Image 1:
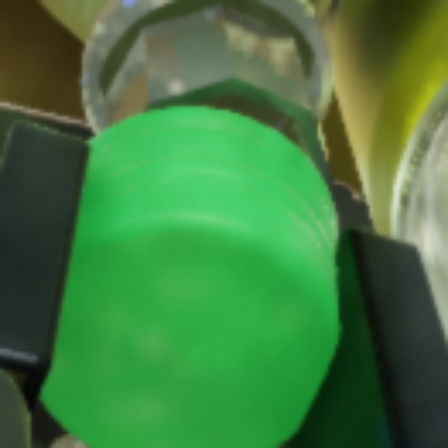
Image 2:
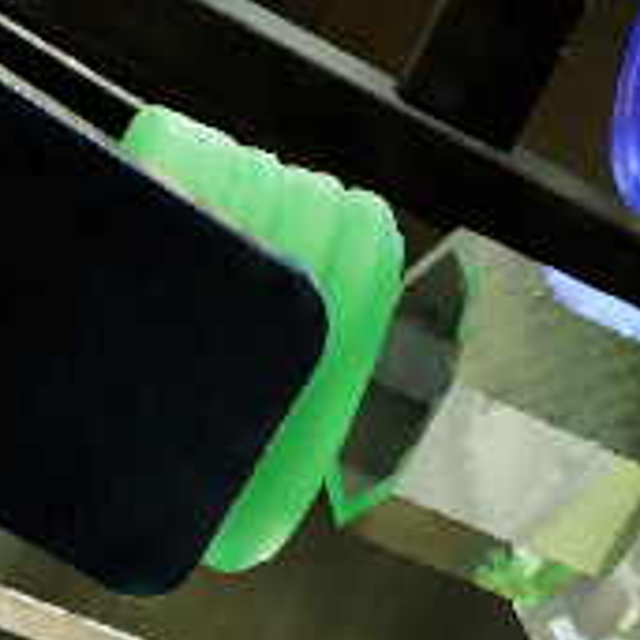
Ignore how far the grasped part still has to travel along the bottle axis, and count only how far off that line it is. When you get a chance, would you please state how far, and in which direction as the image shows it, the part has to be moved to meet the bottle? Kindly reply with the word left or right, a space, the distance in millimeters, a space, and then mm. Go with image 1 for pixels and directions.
right 3 mm
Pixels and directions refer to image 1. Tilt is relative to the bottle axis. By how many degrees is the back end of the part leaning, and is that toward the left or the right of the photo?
6°, toward the left.
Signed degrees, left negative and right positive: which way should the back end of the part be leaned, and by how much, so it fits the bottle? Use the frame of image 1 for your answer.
+6°
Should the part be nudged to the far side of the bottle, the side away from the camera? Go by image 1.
No
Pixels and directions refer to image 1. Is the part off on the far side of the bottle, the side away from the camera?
Yes
